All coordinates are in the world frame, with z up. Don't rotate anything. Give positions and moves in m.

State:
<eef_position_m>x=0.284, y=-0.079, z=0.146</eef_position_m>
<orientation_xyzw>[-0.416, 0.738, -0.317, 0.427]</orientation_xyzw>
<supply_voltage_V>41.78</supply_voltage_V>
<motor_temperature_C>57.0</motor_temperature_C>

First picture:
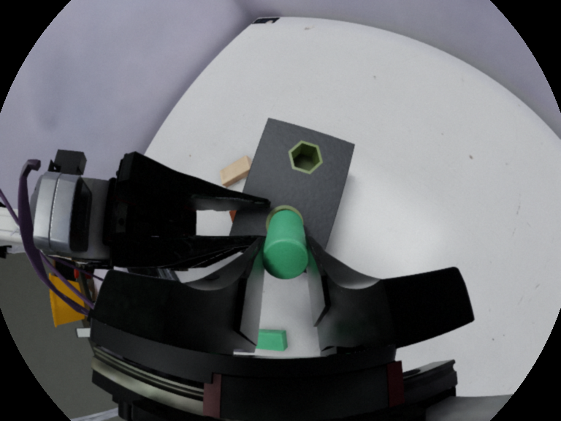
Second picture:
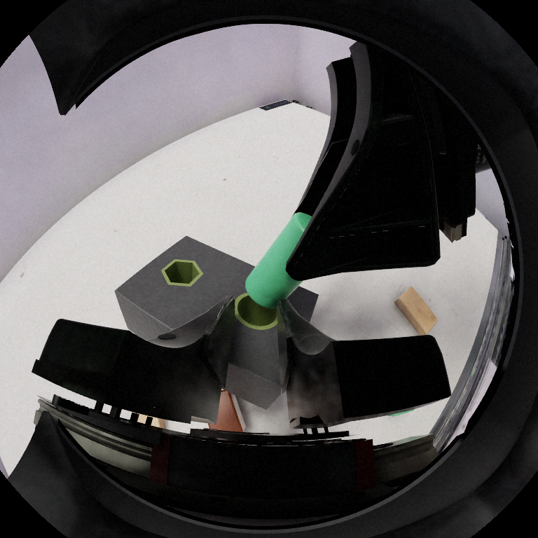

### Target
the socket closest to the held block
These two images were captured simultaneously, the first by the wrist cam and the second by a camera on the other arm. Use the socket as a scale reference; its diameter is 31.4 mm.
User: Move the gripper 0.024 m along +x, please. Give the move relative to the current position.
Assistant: x=0.024, y=0.000, z=0.000
